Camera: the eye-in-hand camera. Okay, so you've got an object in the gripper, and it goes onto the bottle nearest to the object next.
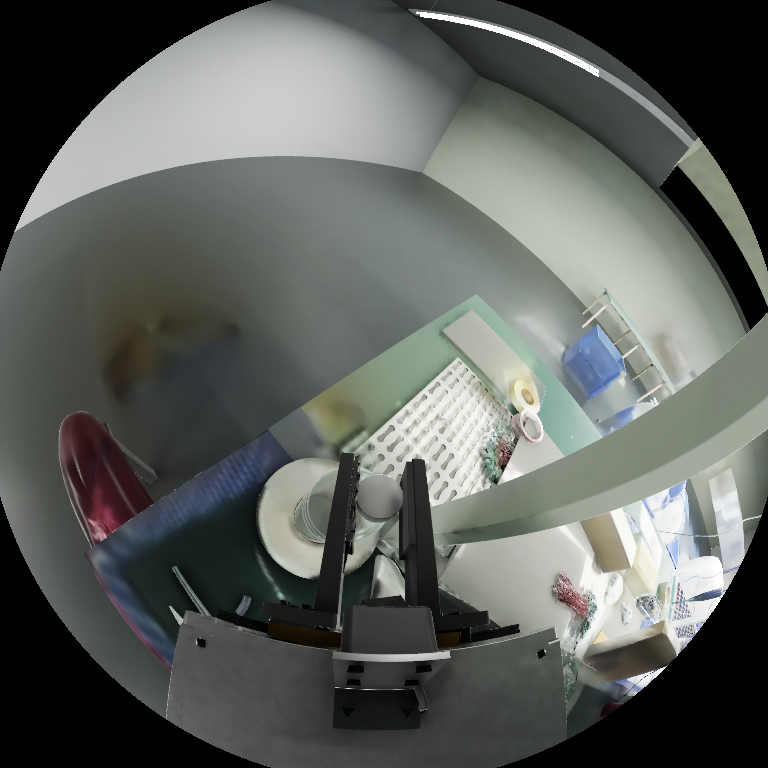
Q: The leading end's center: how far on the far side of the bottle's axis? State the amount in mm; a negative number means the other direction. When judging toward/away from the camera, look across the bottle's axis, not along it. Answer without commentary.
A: -7
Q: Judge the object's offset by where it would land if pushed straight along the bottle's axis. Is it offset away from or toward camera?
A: Toward
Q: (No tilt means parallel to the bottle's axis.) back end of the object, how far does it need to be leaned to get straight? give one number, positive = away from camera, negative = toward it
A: +13.0°
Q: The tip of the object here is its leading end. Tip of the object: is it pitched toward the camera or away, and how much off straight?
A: Away, 13.0°
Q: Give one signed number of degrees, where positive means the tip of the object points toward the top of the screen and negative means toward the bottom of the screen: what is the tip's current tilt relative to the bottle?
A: -10.3
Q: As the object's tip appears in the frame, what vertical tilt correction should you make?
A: Tip tilted up
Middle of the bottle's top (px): (378, 490)
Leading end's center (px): (377, 501)
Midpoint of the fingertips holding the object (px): (380, 472)
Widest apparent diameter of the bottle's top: 37 px
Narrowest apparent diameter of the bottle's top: 33 px
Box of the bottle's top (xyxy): [361, 472, 395, 507]
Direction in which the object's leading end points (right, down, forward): [-0.11, 0.60, 0.79]
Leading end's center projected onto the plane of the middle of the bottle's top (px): (373, 503)
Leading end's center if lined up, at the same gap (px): (383, 487)
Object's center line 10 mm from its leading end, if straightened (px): (384, 498)
